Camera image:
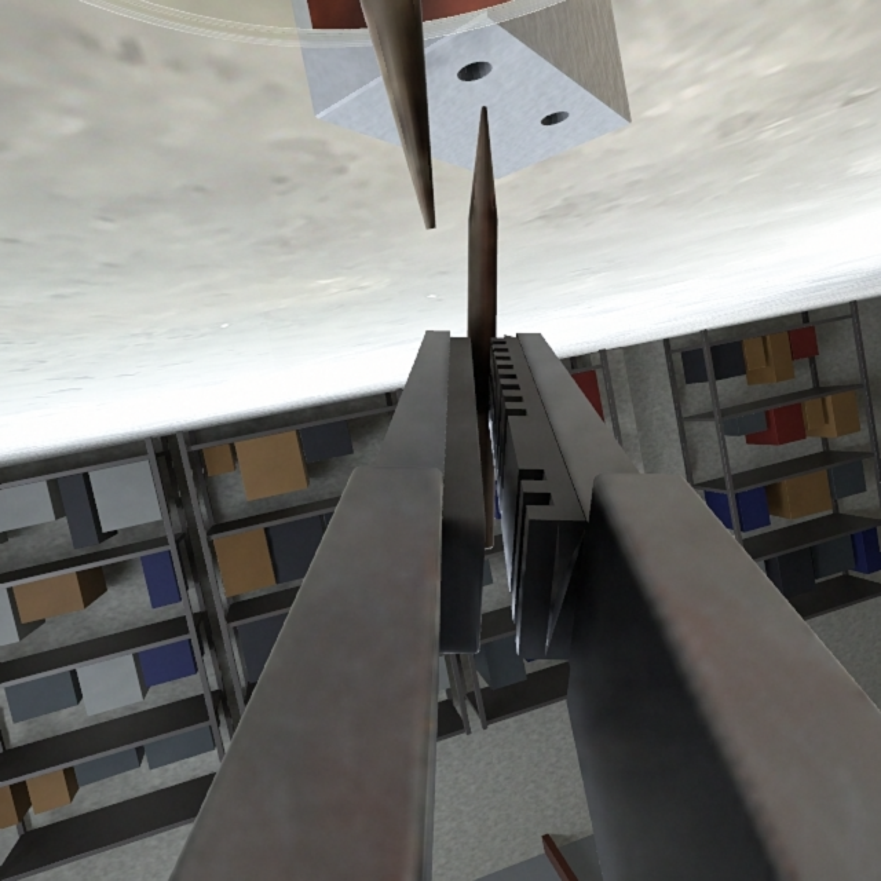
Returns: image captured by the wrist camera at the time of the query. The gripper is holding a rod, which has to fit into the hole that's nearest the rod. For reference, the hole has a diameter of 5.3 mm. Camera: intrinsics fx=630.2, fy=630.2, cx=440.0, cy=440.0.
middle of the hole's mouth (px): (474, 71)
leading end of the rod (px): (484, 107)
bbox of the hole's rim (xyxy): [457, 61, 492, 81]
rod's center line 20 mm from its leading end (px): (482, 247)
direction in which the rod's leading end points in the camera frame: [0.01, -1.00, -0.07]
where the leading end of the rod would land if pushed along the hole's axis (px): (475, 59)
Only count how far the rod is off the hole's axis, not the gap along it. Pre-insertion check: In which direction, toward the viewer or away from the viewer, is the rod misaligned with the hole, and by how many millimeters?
Toward the viewer, 3.4 mm
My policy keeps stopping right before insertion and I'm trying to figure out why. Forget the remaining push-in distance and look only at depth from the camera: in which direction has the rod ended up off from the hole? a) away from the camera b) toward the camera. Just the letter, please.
b
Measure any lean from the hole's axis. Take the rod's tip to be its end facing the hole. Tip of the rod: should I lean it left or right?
Left.
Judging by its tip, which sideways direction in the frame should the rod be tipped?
Left
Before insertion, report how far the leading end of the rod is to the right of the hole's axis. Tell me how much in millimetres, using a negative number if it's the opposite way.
0.4
